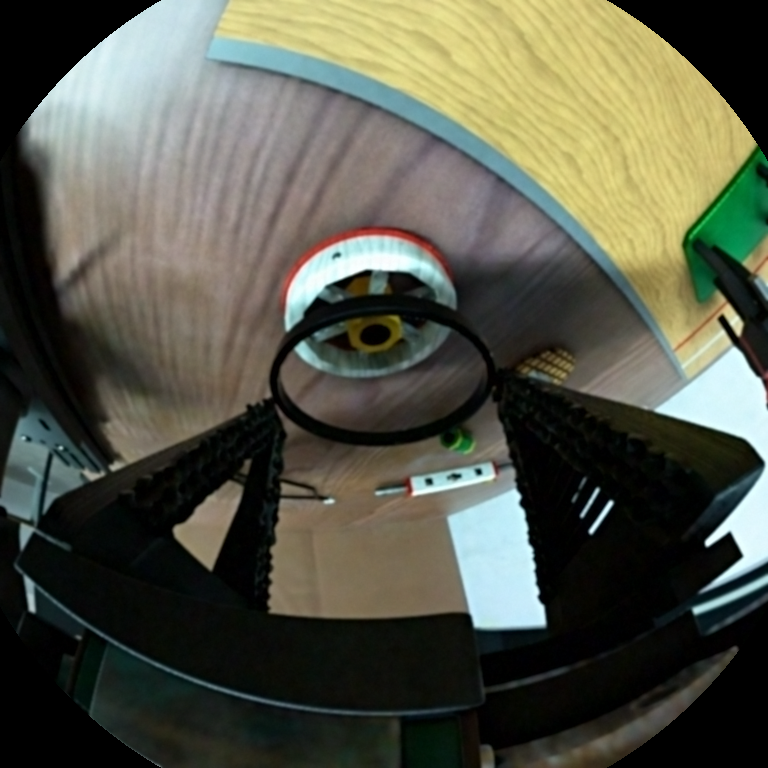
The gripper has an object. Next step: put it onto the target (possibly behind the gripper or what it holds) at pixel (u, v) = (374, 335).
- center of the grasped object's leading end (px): (382, 383)
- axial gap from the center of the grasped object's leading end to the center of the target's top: 20.9 mm
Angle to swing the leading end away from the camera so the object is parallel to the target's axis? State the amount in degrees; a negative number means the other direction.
-4
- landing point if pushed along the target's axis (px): (373, 336)
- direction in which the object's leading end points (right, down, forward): [-0.04, -0.80, 0.60]
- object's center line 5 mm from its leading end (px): (383, 395)
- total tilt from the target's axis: 8 degrees
